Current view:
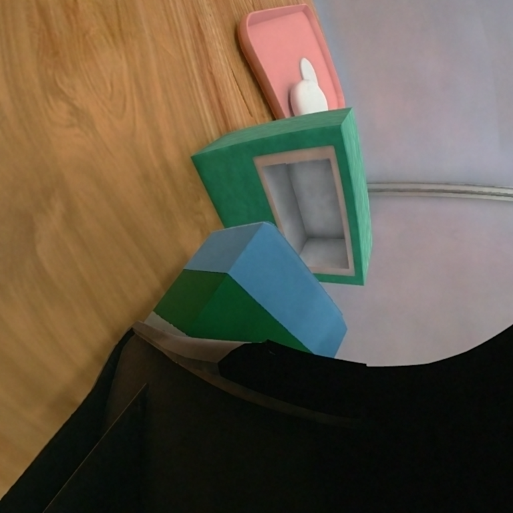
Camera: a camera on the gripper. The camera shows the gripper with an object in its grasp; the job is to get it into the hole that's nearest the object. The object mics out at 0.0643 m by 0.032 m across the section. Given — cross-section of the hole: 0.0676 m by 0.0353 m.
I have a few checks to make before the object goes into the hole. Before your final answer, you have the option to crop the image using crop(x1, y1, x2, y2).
crop(170, 80, 450, 360)
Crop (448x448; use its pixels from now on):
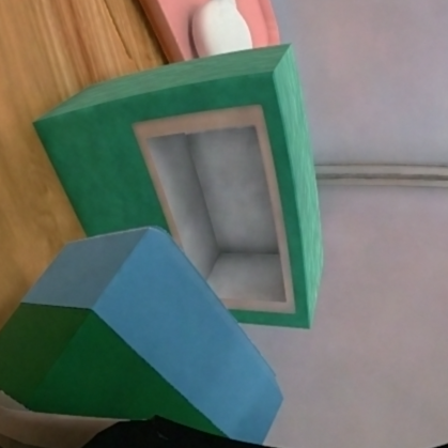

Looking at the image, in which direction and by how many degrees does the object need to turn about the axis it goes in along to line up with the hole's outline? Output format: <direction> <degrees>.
clockwise 16

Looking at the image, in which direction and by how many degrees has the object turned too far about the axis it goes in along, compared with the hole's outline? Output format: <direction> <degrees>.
counterclockwise 16

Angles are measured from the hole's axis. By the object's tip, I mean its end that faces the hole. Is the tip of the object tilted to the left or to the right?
The tip is tilted to the right.

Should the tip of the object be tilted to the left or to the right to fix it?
The tip should be tilted to the left.

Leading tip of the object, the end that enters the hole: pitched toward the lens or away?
Toward the lens

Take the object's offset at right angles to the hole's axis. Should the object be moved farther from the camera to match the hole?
Yes

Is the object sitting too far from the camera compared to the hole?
No

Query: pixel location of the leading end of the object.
(191, 311)

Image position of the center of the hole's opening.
(223, 225)

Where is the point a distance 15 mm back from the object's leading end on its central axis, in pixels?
(163, 359)

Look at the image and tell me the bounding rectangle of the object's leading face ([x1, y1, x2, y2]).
[88, 220, 281, 378]

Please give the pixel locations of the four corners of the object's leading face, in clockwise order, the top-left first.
(88, 234), (161, 220), (281, 378), (209, 366)

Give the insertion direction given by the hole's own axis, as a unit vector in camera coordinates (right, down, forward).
[0.43, -0.67, 0.61]

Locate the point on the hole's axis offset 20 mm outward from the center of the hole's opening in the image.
(204, 264)

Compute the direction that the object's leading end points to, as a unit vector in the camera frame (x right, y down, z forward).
[0.51, -0.75, 0.41]

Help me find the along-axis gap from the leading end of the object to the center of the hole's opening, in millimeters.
40

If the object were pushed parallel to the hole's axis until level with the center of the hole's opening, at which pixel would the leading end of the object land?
(233, 222)

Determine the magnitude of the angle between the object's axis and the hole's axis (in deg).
13
